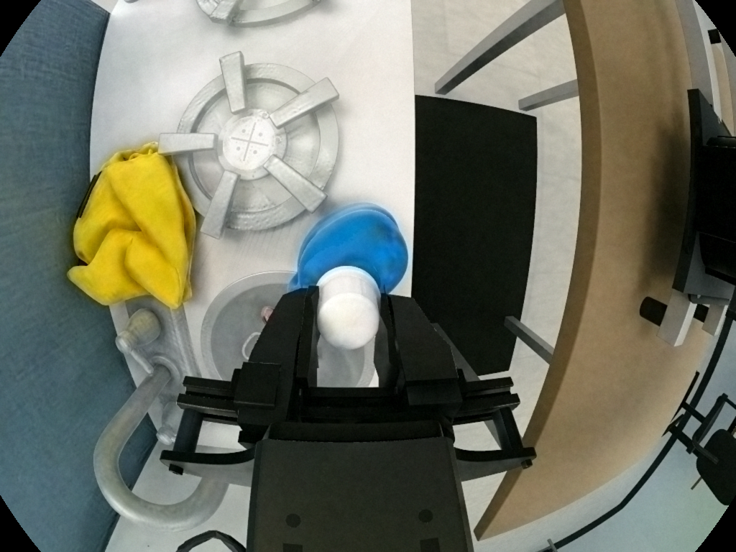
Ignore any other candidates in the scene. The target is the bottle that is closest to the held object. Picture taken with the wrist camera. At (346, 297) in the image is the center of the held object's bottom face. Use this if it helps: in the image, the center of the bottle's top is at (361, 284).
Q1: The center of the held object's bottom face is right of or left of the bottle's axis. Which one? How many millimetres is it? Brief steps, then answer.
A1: Leading end at (346, 297), bottle at (361, 284)
Gap along the axis ≈ 0.9 mm
Pushed straight on, it lands at (346, 296)
Its miss has a component of 17.0 px left
Scale that way ≈ 2.57 px/mm
Offset = 17.0 / 2.57 = 6.6 mm
Answer: Left, 6.6 mm
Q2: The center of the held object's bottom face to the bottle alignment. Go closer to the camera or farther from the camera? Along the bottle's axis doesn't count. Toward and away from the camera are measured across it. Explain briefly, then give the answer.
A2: Leading end at (346, 297), bottle at (361, 284)
Gap along the axis ≈ 0.9 mm
Pushed straight on, it lands at (346, 296)
Its miss has a component of 9.0 px farther from the camera
Scale that way ≈ 2.42 px/mm
Offset = 9.0 / 2.42 = 3.7 mm
Answer: Closer
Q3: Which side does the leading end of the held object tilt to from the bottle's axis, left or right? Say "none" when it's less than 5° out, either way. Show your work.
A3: Leading end at (346, 297)
20 mm back along its center line: (348, 318)
If it were straight, that would be at (349, 318)
The difference has a component of 1.4 px left
At about 3.07 px/mm, that's 1.4 / 3.07 = 0.5 mm
Its tail end leans asin(0.5 / 20) = 1° that way, so its leading end points right
Answer: none
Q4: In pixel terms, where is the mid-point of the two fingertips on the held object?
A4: (347, 305)
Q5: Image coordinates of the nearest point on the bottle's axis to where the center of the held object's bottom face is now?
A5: (361, 284)
